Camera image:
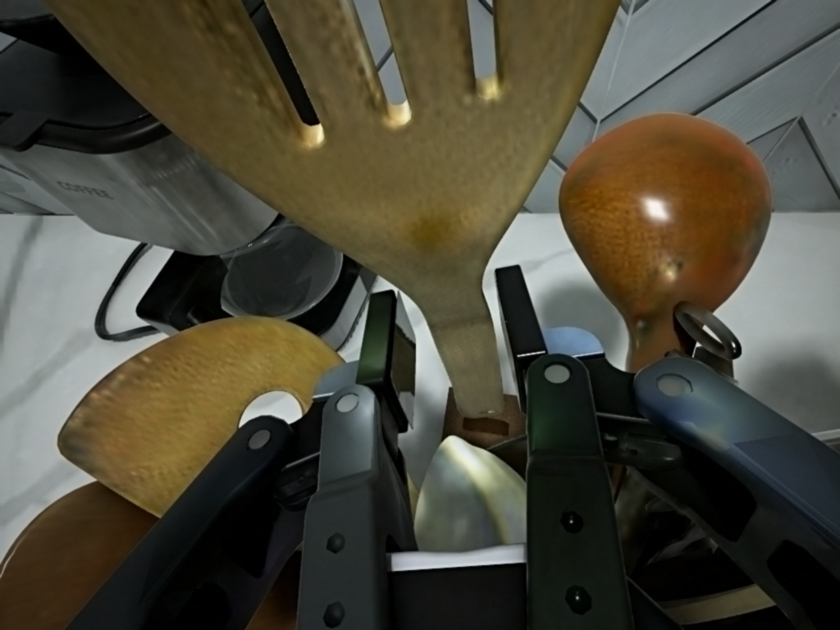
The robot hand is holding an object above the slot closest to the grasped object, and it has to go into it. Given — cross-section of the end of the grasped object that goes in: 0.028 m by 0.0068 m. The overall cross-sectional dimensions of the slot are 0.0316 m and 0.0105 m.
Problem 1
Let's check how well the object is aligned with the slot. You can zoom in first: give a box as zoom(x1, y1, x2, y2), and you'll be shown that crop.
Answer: zoom(430, 360, 560, 490)
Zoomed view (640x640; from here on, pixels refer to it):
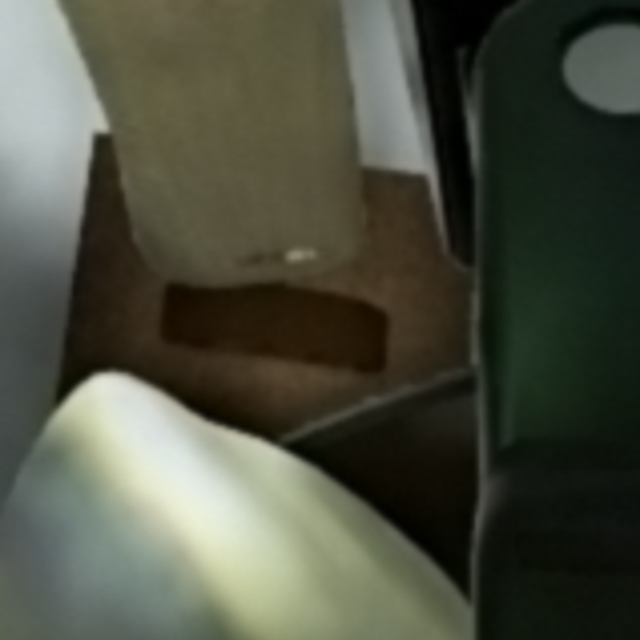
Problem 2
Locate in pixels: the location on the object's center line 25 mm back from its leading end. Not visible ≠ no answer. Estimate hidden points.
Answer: [254, 224]
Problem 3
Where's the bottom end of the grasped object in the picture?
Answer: [266, 261]
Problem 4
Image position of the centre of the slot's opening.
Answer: [274, 320]
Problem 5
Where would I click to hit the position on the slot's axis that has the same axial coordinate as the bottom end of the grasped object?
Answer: [276, 294]
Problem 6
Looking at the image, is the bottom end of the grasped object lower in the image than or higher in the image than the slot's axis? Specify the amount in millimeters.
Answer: 4.5 mm higher
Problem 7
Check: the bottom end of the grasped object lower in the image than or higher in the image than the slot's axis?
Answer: Higher
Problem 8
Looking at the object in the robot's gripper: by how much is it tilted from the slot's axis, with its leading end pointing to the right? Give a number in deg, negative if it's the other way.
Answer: 5
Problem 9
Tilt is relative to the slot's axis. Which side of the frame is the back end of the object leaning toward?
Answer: Left
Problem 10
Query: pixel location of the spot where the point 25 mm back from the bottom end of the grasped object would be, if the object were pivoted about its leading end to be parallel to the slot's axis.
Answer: [270, 206]
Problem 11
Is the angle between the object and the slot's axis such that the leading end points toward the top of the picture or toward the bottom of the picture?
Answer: Up
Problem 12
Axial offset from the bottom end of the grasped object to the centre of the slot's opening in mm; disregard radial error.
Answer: Can't tell exactly when looking along the axis: roughly 0 to 25 mm. A look from the side would help.
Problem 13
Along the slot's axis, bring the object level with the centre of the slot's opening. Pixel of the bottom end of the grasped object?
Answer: [264, 289]
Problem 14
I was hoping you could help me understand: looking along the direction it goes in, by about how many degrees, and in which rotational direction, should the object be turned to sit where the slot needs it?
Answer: 14° clockwise
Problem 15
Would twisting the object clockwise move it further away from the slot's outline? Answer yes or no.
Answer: No
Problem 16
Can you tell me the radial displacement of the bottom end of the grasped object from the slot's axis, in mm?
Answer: 4.6
